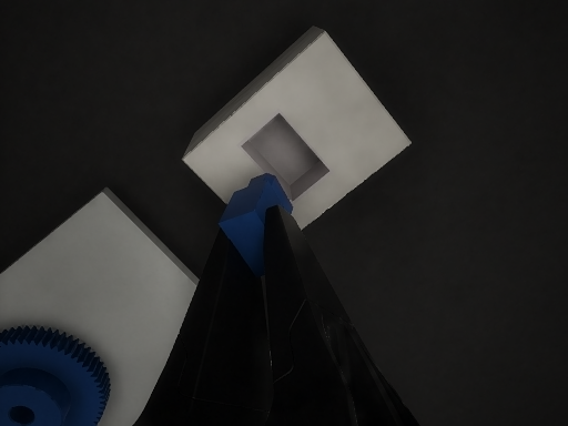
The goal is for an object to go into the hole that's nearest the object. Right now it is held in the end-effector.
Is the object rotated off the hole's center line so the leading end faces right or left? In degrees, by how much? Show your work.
Leading end at (274, 195)
20 mm back along its center line: (260, 231)
If it were straight, that would be at (275, 220)
The difference has a component of 16.9 px left
At about 3.43 px/mm, that's 16.9 / 3.43 = 4.9 mm
Its back end leans asin(4.9 / 20) = 14° that way, so its leading end points right
Answer: Right, 14°

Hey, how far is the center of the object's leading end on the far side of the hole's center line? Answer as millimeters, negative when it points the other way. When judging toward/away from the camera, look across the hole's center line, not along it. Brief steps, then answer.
Leading end at (274, 195), hole at (286, 158)
Gap along the axis ≈ 4.1 mm
Pushed straight in, it lands at (273, 191)
Its miss has a component of 30.7 px to the far side
Scale that way ≈ 2.87 px/mm
Offset = 30.7 / 2.87 = 10.7 mm
Answer: 10.7

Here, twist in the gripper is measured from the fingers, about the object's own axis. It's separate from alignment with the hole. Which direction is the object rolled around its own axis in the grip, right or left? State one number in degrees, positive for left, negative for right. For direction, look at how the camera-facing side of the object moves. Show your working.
Across its leading end, its midline runs from (261, 174) to (285, 215)
Square in the fingers, that would run from (261, 174) to (286, 215)
So it's rolled about 1° right
Answer: -1

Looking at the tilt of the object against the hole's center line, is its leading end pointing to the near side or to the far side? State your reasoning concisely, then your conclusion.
Leading end at (274, 195)
20 mm back along its center line: (260, 231)
If it were straight, that would be at (275, 220)
The difference has a component of 10.9 px to the far side
At about 3.12 px/mm, that's 10.9 / 3.12 = 3.5 mm
Its back end leans asin(3.5 / 20) = 10° that way, so its leading end points to the near side
Answer: Near side

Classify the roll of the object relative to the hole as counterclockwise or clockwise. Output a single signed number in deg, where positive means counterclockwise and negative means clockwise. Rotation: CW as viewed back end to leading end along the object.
-14

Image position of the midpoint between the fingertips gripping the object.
(256, 221)

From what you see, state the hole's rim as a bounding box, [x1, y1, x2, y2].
[240, 112, 330, 201]

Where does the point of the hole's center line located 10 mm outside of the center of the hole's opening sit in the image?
(287, 168)

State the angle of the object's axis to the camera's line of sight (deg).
35°

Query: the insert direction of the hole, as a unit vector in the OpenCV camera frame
[-0.04, -0.40, 0.92]

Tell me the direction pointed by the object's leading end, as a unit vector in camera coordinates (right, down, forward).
[0.18, -0.56, 0.81]
